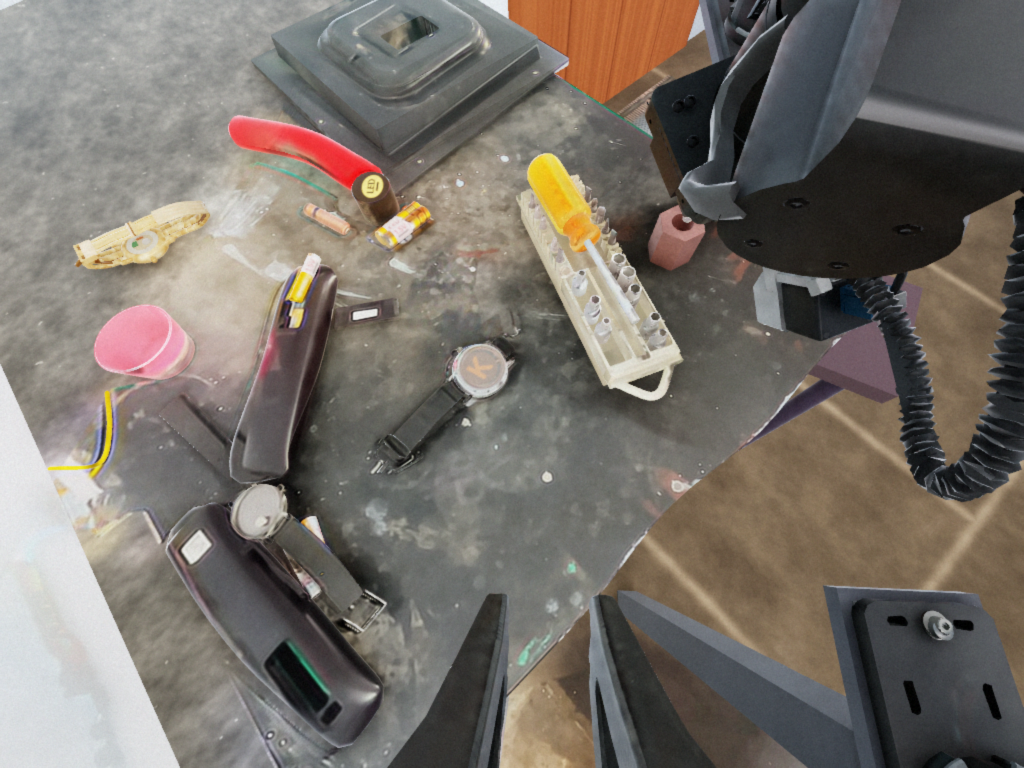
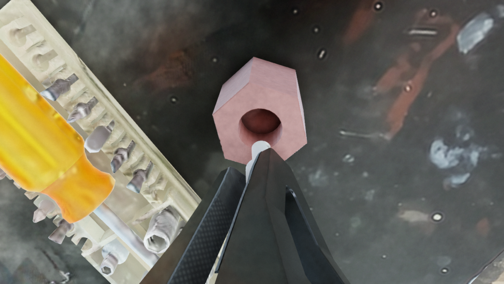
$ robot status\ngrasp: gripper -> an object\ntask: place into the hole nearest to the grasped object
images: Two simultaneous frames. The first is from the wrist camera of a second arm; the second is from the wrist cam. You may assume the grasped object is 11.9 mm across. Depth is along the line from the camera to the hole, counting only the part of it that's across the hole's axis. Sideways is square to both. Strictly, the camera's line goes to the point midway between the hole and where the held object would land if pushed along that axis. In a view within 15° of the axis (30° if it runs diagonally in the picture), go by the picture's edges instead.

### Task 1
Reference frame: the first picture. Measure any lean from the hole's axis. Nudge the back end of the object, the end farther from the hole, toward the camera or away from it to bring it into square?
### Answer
Away from it
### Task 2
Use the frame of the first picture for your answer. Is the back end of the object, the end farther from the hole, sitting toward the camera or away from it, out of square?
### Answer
Toward the camera
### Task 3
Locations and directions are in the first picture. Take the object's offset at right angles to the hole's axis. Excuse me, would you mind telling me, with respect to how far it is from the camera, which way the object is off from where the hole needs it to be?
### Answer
Too near the camera
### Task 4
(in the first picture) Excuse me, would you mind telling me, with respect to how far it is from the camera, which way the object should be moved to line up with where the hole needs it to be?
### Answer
Farther from the camera
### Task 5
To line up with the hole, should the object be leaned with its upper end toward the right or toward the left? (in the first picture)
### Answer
Its upper end should be leaned toward the left.
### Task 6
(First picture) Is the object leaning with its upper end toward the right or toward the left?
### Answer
Its upper end is leaning toward the right.
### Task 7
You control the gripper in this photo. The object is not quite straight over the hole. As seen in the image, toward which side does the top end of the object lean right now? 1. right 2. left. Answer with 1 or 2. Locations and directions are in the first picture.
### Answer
1
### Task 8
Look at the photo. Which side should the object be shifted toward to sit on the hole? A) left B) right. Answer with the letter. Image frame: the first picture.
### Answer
A
